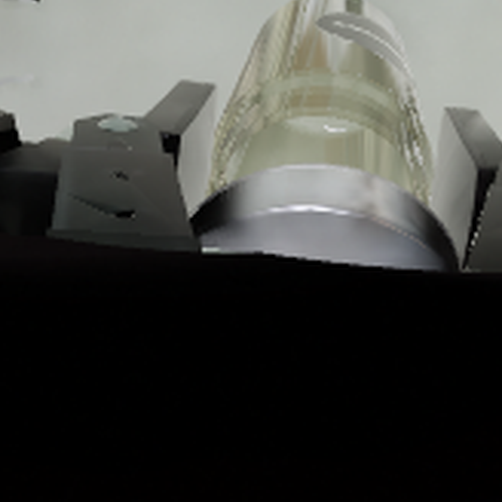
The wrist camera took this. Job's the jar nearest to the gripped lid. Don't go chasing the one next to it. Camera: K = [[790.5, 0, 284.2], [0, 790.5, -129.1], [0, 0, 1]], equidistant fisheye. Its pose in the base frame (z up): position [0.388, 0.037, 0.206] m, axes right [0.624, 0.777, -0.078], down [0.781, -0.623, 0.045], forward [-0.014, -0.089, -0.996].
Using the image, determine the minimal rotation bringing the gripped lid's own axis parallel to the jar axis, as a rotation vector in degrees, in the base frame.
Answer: [0, -1, 0]
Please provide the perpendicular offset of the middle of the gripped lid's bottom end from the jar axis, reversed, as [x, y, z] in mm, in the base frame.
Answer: [-3.6, 2.6, 0.0]
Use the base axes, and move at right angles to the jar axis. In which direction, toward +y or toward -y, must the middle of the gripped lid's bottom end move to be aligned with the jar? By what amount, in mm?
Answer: +y, 2.6 mm
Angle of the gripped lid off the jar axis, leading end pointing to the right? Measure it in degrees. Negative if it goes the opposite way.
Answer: -1
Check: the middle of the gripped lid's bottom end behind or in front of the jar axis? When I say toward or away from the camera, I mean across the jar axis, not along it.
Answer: behind
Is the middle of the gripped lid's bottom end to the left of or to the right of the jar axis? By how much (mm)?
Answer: right, 0.5 mm
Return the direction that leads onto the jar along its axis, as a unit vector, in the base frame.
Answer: [0.00, 0.00, -1.00]
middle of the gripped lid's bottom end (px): (313,291)
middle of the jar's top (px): (317,210)
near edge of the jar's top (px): (325,106)
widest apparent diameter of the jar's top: 225 px
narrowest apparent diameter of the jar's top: 193 px
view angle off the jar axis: 27°
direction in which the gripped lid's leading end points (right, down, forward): [0.06, -0.06, 1.00]
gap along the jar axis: 19.1 mm
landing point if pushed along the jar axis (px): (318,232)
